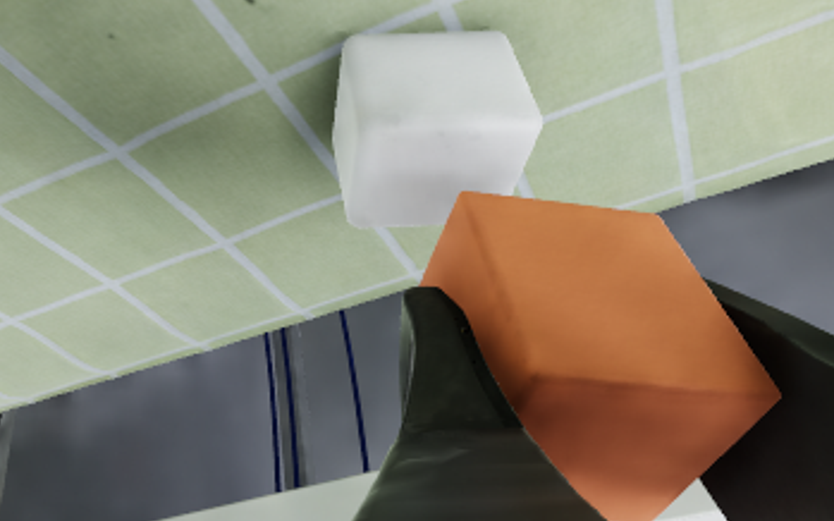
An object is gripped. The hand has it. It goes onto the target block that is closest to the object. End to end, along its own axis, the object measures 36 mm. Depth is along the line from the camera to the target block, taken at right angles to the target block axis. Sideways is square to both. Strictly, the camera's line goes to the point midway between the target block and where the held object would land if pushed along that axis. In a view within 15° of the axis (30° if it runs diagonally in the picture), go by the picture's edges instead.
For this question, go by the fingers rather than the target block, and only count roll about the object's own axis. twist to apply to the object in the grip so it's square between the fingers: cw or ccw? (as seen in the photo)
ccw

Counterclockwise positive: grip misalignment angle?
-12°

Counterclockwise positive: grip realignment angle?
+12°

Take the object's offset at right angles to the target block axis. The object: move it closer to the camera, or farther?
Closer

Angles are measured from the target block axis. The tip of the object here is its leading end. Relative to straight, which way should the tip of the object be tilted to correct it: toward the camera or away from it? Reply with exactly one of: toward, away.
toward

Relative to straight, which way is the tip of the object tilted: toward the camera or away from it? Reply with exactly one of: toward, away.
away

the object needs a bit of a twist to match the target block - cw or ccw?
ccw

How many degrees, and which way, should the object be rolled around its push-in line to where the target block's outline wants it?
10° counterclockwise.

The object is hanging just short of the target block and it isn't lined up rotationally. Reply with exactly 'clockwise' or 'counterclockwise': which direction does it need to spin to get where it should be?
counterclockwise

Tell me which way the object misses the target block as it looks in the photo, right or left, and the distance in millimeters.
Right, 8.8 millimeters

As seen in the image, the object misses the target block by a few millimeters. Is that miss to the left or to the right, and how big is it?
To the right, 8.8 mm
